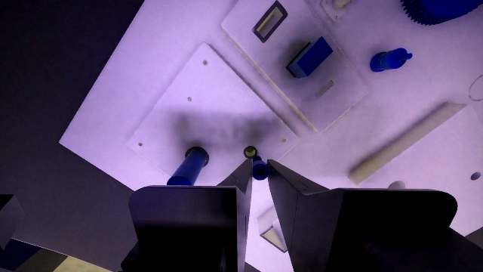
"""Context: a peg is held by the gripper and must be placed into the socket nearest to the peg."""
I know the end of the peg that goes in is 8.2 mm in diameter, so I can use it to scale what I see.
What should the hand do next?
Tilt the peg's back end 9° away from the viewer, pivoting on its leading end. Shift the peg 4.4 mm to the left and 7.7 mm toward the viewer. Then slide it straight in.

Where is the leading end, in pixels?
[256, 159]

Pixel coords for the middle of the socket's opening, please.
[250, 152]

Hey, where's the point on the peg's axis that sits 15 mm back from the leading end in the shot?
[258, 165]

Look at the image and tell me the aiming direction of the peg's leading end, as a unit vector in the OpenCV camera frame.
[0.02, -0.15, 0.99]

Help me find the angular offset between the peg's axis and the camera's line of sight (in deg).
19

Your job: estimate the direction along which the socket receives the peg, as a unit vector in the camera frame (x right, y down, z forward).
[-0.02, -0.30, 0.95]

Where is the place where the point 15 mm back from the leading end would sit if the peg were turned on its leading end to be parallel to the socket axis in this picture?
[259, 168]

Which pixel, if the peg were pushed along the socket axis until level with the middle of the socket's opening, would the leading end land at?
[256, 158]
